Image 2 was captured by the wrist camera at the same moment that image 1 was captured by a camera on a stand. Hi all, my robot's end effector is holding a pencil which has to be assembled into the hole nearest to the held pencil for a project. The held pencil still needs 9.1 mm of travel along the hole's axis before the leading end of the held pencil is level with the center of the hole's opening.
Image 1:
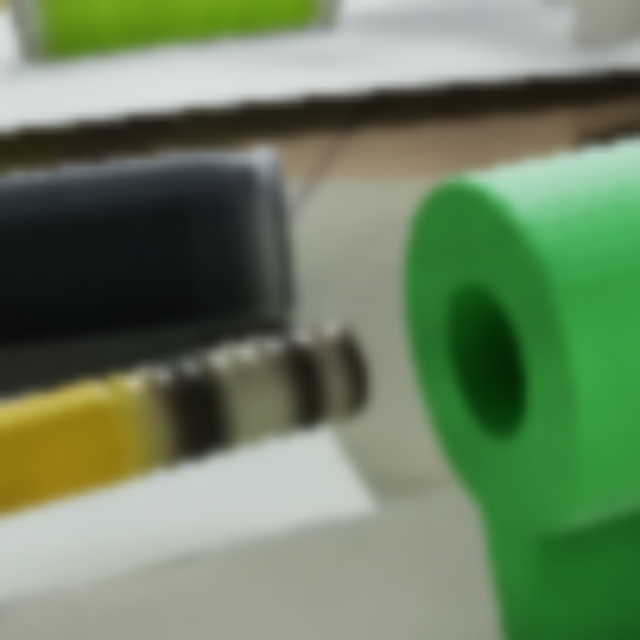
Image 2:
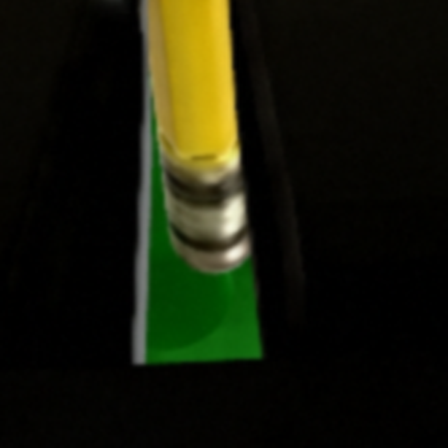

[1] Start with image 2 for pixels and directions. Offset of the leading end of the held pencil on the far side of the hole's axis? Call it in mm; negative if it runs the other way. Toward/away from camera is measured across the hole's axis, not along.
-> -0.5
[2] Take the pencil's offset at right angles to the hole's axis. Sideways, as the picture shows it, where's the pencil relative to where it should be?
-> Too far right
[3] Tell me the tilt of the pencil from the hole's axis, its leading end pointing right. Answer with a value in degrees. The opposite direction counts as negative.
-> 0
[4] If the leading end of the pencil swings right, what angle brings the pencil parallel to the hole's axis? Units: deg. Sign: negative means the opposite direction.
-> 0
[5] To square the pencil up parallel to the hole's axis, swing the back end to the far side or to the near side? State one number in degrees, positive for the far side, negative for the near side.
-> -1
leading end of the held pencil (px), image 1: (349, 367)
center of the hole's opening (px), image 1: (485, 360)
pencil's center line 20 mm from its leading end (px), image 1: (102, 434)
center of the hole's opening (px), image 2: (166, 289)
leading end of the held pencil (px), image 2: (213, 238)
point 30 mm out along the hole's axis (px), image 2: (142, 114)
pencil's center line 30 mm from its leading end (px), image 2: (195, 46)
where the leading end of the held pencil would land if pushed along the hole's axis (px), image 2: (219, 288)
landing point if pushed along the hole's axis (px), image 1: (455, 340)
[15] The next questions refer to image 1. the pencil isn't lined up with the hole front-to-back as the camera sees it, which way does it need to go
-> forward, toward the camera
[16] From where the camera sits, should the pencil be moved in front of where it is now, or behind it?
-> in front
